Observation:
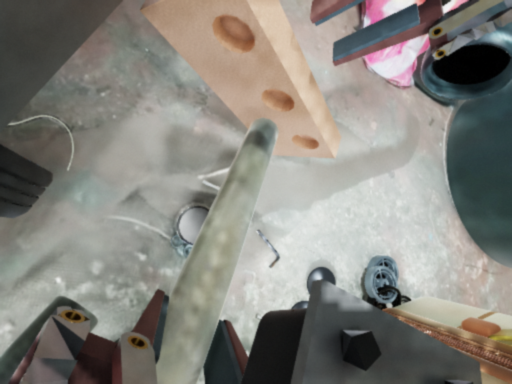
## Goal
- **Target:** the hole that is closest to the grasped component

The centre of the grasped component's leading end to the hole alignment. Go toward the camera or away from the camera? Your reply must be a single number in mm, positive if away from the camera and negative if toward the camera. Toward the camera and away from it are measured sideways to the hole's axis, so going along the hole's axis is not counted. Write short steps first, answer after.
Leading end at (264, 129), hole at (277, 100)
Gap along the axis ≈ 32.3 mm
Pushed straight in, it lands at (275, 101)
Its miss has a component of 1.1 px away from the camera
Scale that way ≈ 0.6 px/mm
Offset = 1.1 / 0.6 = 1.8 mm
Answer: -1.8
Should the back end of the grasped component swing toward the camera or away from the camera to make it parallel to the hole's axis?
away
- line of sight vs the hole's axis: 57 deg
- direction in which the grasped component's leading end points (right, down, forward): [0.26, -0.71, 0.66]
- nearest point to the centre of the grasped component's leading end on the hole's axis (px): (267, 129)
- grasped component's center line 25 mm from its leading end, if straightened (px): (256, 153)
